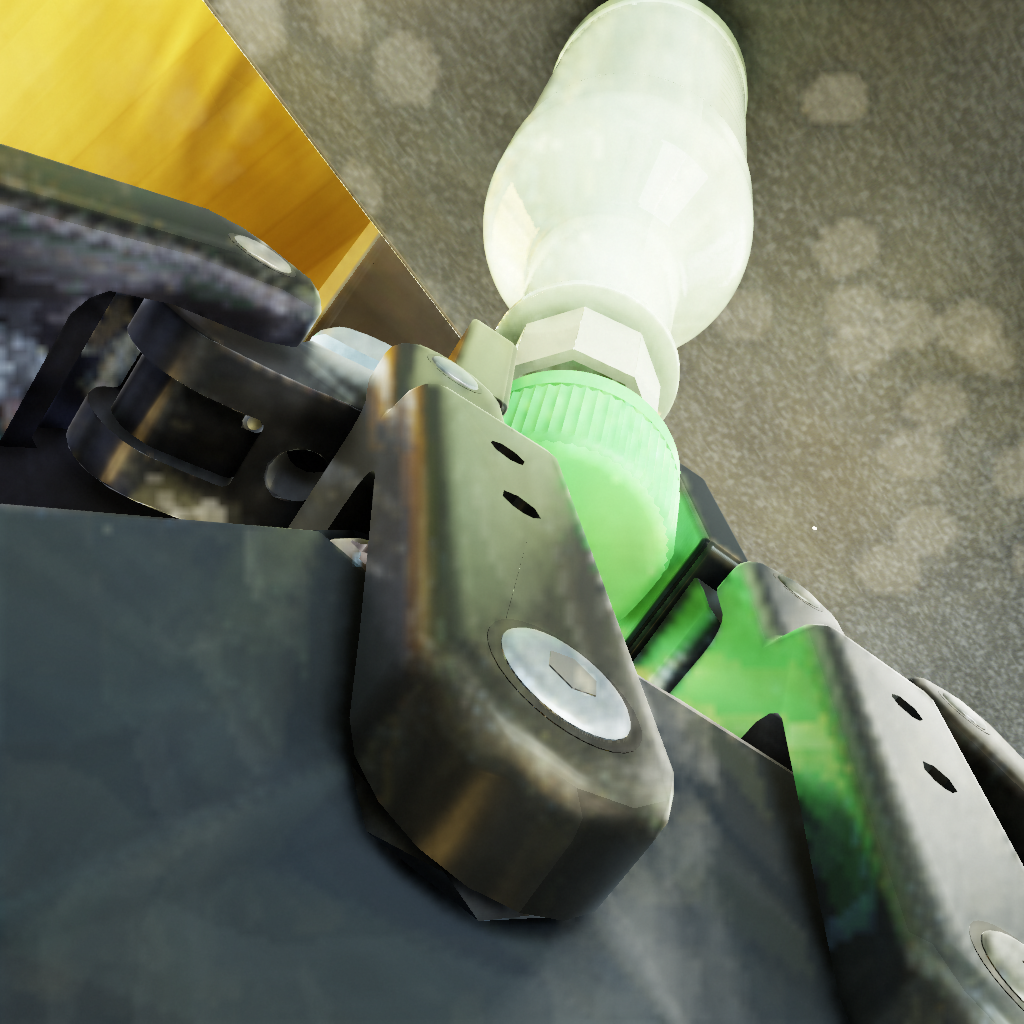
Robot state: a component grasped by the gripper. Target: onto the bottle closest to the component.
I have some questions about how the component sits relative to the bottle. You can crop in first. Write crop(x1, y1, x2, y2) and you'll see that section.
crop(440, 210, 810, 580)
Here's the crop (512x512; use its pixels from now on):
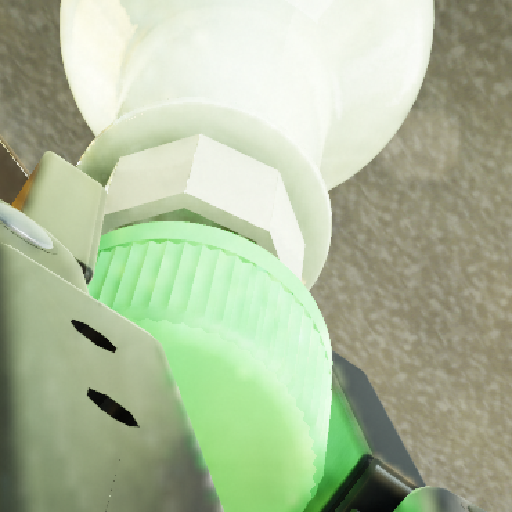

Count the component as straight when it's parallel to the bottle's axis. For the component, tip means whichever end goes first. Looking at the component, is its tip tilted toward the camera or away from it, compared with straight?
away

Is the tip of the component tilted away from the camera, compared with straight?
Yes

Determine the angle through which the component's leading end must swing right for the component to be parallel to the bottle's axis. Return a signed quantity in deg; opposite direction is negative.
-1

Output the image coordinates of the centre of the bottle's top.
x=179, y=298

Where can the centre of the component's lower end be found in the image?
x=177, y=360

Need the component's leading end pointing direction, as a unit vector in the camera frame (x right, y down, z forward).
[0.17, -0.54, 0.83]

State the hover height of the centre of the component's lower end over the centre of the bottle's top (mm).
10

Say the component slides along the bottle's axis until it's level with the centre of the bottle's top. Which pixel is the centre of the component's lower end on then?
x=190, y=300
